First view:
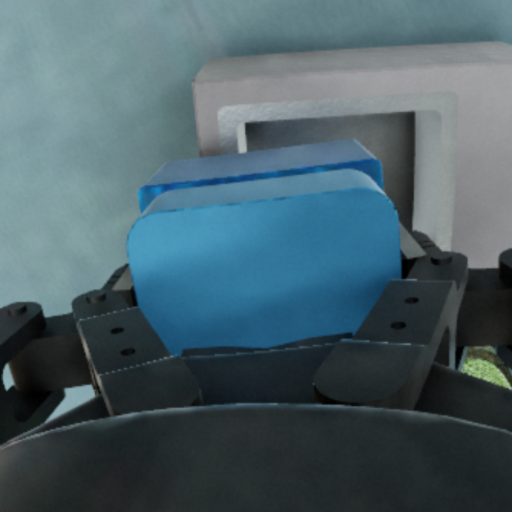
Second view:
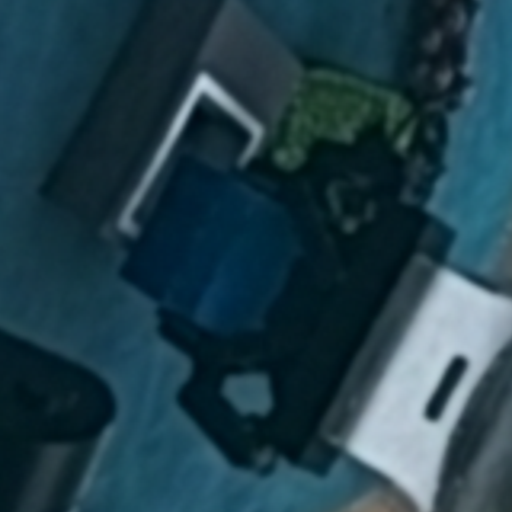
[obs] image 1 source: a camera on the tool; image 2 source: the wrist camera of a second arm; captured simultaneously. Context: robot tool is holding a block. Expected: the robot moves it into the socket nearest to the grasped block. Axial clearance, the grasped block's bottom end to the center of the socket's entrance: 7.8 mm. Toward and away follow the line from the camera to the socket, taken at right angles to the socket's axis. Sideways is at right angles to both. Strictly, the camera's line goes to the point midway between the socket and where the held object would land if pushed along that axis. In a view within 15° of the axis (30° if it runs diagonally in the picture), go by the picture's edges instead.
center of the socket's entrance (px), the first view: [343, 212]
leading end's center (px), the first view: [271, 242]
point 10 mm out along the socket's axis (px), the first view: [346, 225]
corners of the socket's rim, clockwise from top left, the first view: [236, 122], [441, 109], [432, 286], [251, 300]
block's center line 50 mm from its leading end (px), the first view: [272, 309]
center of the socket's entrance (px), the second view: [195, 176]
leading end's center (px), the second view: [183, 232]
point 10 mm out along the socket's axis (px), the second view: [208, 183]
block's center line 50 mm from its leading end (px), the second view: [245, 268]
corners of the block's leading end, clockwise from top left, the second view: [180, 151], [245, 191], [183, 307], [115, 274]
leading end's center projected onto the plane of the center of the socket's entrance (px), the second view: [173, 225]
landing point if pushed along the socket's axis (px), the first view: [271, 232]

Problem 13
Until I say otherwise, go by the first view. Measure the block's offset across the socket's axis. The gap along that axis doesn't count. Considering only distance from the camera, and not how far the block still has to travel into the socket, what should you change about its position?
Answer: Move it closer to the camera

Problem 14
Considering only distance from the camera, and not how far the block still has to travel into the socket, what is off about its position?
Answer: It is too far from the camera

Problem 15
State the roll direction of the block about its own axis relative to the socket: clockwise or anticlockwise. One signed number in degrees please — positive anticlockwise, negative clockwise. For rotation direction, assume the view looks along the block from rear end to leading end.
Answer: +3.2

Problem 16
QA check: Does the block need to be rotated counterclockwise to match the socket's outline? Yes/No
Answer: No

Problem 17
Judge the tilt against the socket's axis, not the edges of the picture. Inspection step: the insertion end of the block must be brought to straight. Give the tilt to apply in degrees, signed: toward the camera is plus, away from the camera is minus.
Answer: 8.3°

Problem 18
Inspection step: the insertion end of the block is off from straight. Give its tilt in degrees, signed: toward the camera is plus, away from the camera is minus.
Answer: -8.3°
